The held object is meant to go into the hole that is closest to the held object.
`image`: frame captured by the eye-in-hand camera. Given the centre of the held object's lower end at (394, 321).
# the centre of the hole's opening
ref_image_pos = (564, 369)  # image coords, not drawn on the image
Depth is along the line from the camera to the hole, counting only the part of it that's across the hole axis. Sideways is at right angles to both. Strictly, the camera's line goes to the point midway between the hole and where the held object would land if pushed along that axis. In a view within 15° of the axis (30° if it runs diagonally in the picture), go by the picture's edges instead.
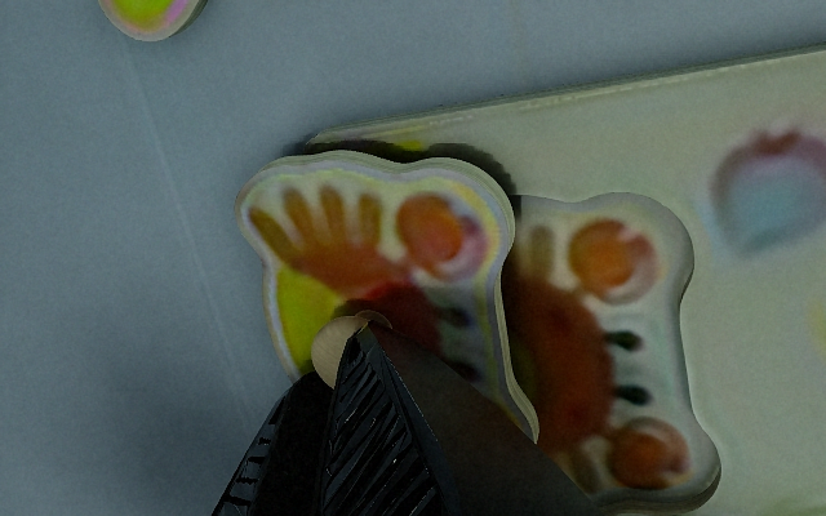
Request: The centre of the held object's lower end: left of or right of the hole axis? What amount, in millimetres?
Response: Left, 27.6 mm

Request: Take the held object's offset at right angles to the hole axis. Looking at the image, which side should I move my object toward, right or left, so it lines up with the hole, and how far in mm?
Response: Right, 27.6 mm
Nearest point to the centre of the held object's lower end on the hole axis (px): (558, 387)
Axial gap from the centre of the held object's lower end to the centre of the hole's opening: 5.4 mm
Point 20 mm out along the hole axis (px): (542, 439)

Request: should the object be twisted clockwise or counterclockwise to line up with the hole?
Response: counterclockwise

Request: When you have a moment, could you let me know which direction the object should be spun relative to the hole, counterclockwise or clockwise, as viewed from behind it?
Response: Counterclockwise

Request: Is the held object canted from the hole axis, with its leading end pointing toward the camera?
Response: Yes

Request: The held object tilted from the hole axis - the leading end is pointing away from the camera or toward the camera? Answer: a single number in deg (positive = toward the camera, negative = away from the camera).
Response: 6
